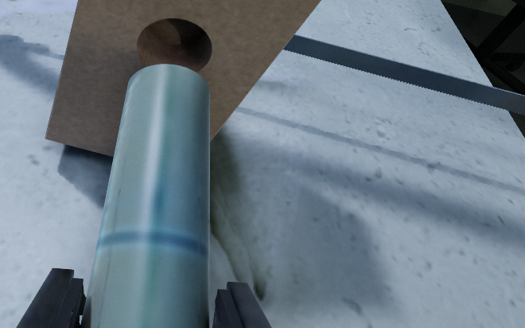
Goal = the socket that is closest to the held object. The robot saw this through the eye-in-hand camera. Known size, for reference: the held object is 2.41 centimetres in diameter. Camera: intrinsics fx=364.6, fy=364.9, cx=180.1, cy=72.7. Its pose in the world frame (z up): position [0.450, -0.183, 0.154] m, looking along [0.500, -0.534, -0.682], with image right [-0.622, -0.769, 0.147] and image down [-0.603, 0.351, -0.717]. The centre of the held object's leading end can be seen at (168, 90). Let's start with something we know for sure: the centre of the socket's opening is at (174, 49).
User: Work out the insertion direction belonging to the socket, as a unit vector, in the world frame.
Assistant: [0.75, -0.67, 0.00]
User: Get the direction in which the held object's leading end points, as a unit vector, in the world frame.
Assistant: [0.75, -0.66, 0.09]
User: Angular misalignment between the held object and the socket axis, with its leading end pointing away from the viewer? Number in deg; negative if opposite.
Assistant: -5.2
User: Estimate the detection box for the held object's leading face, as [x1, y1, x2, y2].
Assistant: [127, 62, 209, 114]
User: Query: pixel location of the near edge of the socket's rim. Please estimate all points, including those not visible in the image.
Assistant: (177, 18)
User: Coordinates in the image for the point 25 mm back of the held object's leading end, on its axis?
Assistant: (161, 169)
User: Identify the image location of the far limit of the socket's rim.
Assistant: (171, 76)
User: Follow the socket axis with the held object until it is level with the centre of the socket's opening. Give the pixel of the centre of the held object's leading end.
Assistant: (172, 49)
